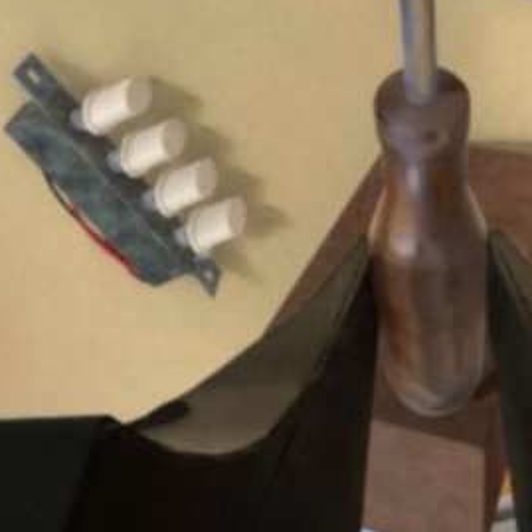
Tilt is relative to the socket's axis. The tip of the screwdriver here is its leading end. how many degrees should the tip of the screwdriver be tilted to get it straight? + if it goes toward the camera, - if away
+11°
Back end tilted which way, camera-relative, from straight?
Toward the camera.
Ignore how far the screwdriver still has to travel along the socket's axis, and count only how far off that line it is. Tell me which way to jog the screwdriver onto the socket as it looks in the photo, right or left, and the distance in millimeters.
Right, 2 millimeters
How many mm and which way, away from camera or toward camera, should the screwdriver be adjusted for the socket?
13 mm away from the camera.
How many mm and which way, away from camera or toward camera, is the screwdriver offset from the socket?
13 mm toward the camera.
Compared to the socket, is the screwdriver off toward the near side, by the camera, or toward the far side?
Toward the near side, 13 mm.
